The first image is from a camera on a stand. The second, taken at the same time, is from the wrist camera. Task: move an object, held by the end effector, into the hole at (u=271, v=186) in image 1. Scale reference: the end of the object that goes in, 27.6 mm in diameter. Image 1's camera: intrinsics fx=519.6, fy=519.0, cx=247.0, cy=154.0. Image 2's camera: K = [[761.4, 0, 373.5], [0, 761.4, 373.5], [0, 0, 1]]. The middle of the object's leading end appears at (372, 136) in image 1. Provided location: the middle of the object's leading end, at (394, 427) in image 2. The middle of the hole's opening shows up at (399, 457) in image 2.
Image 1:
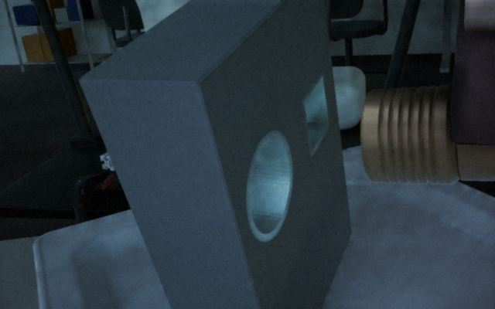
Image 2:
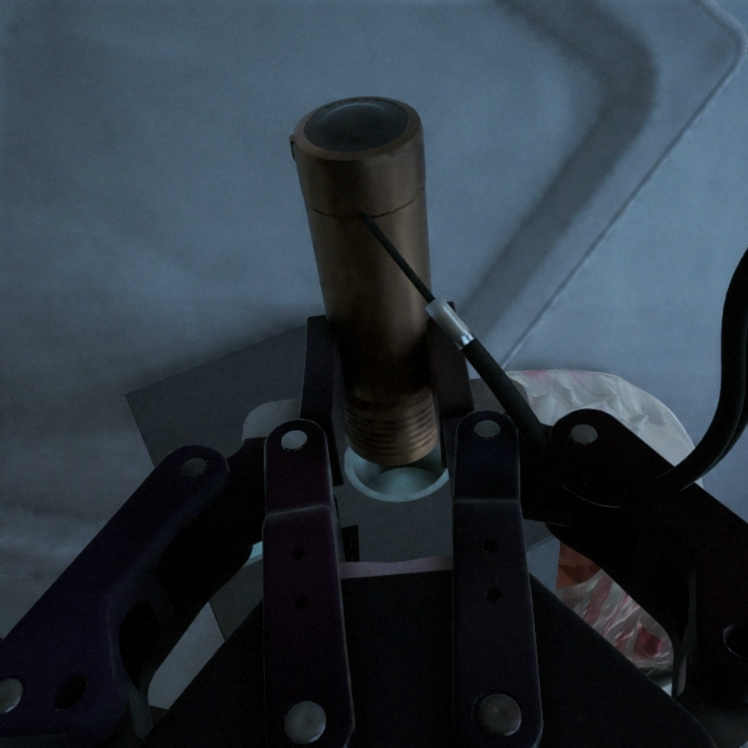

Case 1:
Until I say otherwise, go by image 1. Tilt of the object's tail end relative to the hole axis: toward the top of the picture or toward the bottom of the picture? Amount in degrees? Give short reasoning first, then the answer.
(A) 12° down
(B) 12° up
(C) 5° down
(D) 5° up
Leading end at (372, 136)
20 mm back along its center line: (444, 134)
If it were straight, that would be at (444, 140)
The difference has a component of 6.1 px toward the top of the picture
At about 3.59 px/mm, that's 6.1 / 3.59 = 1.7 mm
Its tail end leans asin(1.7 / 20) = 5° that way, so its leading end points toward the bottom of the picture
Answer: D

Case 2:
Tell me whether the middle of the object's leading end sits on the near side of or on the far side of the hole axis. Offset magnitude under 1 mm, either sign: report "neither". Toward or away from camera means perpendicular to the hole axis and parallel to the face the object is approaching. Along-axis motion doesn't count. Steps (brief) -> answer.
Image 1: leading end at (372, 136), hole at (271, 186)
Image 2: leading end at (394, 427), hole at (399, 457)
Let g be the gap along the axis, d the offset away from image 1's camera, and s the offset downward in image 1
s ≈ -18.2 mm
In image 1 it looks 28.0 mm out along the axis: 0.92 g + 0.4 d + 0.02 s = 28.0
In image 2 it looks -0.6 mm across the axis (right is positive): -0.98 d + 0.22 s = -0.6
Solving: g = 32.3 mm, d = -3.5 mm
Answer: near side

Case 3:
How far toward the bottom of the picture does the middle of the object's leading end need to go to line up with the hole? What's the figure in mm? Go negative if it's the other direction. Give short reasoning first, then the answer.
Leading end at (372, 136), hole at (271, 186)
Gap along the axis ≈ 32.5 mm
Pushed straight in, it lands at (272, 130)
Its miss has a component of 55.7 px toward the top of the picture
Scale that way ≈ 3.05 px/mm
Offset = 55.7 / 3.05 = 18.3 mm
Answer: +18.3
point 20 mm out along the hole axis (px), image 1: (329, 192)
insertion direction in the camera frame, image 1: [-0.89, -0.08, 0.45]
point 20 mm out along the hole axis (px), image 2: (394, 413)
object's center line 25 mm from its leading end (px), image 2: (386, 364)
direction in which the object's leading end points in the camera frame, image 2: [0.10, 0.69, 0.72]
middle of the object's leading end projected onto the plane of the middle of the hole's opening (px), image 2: (403, 502)

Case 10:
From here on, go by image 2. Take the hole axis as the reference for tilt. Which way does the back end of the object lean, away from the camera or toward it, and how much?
Toward the camera, 5 degrees.

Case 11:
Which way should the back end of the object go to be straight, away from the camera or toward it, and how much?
Away from the camera, 5 degrees.
